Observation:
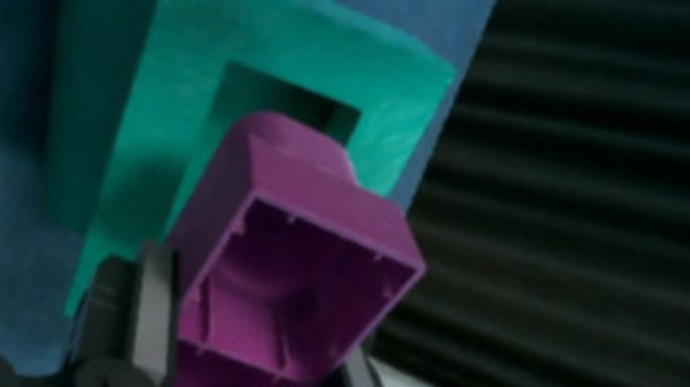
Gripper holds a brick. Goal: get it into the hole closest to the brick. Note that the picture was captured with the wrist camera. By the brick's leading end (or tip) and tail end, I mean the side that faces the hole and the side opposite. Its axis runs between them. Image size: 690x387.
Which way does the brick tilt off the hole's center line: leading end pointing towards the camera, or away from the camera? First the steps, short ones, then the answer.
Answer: Leading end at (235, 238)
30 mm back along its center line: (240, 331)
If it were straight, that would be at (241, 314)
The difference has a component of 17.6 px away from the camera
At about 4.52 px/mm, that's 17.6 / 4.52 = 3.9 mm
Its tail end leans asin(3.9 / 30) = 7° that way, so its leading end points towards the camera
Answer: Towards

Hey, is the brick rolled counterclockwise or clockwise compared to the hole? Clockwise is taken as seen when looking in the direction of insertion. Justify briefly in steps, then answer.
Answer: Across its leading end, its midline runs from (178, 214) to (289, 261)
Matched to the hole, that would run from (175, 220) to (293, 256)
So it's rolled about 6° clockwise
Answer: Clockwise

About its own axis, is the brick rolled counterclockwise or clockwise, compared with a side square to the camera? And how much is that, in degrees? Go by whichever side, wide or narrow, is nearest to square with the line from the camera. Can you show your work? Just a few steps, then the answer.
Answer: Across its leading end, its midline runs from (178, 214) to (289, 261)
Square to the camera, that would run from (172, 242) to (299, 234)
So it's rolled about 31° clockwise
Answer: 31° clockwise

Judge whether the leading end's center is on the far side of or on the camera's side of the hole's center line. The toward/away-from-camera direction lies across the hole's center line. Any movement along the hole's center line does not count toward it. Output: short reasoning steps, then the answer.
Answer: Leading end at (235, 238), hole at (243, 208)
Gap along the axis ≈ 19.7 mm
Pushed straight in, it lands at (232, 202)
Its miss has a component of 6.9 px towards the camera
Scale that way ≈ 3.72 px/mm
Offset = 6.9 / 3.72 = 1.9 mm
Answer: Camera's side

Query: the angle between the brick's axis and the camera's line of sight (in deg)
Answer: 34

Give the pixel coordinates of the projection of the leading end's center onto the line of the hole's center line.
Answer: (247, 245)

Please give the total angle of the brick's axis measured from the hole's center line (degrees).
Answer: 7
